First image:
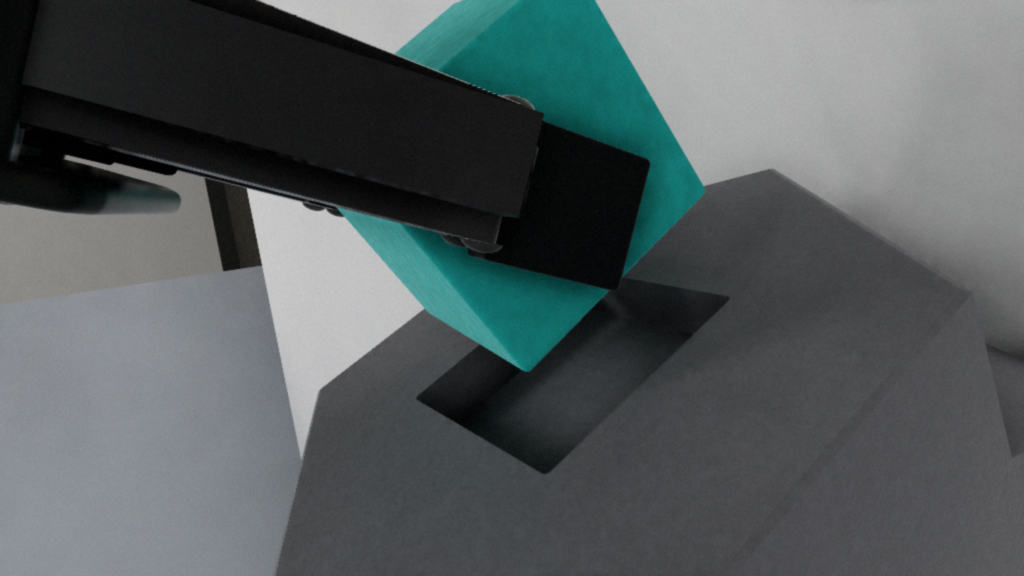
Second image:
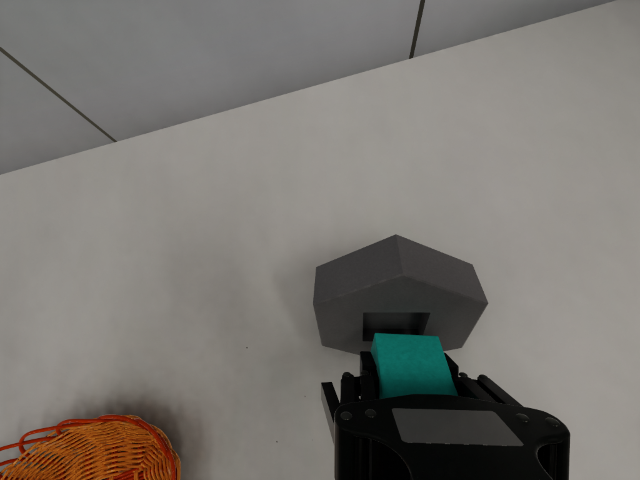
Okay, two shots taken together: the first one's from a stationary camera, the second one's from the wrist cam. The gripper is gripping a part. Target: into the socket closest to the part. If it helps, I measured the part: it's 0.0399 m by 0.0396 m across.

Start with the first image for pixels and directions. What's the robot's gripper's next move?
Tilt the part's tail end 9° right and 3° to the far side, pivoting on its leading end. Twist it 6° counterclockwise, as seen from its tail end. Shift the part 6 mm left and 7 mm to the near side. Then guide it straight in.
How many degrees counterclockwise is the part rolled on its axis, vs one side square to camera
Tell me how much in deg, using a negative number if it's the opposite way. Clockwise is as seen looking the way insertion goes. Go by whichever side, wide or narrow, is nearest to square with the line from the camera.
18
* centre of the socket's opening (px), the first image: (561, 351)
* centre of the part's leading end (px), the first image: (555, 259)
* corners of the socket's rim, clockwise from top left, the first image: (414, 398), (571, 268), (732, 297), (545, 475)
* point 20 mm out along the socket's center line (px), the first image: (509, 253)
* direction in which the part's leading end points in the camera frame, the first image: [0.56, 0.71, 0.43]
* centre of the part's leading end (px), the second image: (400, 351)
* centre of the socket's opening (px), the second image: (393, 328)
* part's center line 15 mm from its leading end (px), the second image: (404, 373)
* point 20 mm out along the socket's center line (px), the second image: (397, 357)
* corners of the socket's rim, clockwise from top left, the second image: (363, 312), (430, 312), (420, 342), (362, 341)
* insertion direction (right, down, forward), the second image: [0.06, -0.71, 0.70]
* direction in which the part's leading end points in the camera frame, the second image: [0.04, -0.60, 0.80]
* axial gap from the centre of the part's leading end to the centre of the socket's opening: 12 mm
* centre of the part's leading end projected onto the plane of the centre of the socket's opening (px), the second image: (397, 334)
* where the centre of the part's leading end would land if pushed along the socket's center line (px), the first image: (583, 316)
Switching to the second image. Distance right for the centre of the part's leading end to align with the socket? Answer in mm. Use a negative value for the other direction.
-2
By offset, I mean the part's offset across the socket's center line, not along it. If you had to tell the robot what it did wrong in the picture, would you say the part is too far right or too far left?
I'd say it's too far right.
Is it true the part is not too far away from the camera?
No
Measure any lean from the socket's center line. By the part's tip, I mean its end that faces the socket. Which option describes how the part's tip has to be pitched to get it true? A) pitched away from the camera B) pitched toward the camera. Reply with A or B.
B
